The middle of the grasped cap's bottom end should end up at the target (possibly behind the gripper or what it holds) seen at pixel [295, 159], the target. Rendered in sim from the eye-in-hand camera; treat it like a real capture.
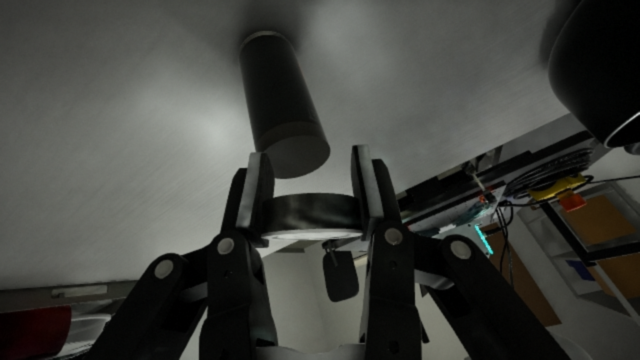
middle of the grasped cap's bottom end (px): (311, 204)
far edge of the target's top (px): (300, 176)
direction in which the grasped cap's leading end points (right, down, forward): [-0.04, -0.95, 0.30]
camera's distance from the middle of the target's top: 13.2 cm
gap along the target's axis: 35.3 mm
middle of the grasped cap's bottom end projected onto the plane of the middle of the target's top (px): (292, 139)
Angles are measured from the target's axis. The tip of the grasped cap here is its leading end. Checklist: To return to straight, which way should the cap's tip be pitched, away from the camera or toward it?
The tip should be pitched 10° away from the camera.
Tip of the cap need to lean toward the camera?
No
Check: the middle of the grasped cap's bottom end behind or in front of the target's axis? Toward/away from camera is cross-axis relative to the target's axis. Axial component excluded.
in front
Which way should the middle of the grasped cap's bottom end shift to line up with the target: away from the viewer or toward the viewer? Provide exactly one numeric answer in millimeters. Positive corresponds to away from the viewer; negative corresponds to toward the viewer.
18.5
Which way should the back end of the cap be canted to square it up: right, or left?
It should be canted right.
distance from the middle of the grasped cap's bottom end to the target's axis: 18.5 mm
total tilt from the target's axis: 17 degrees
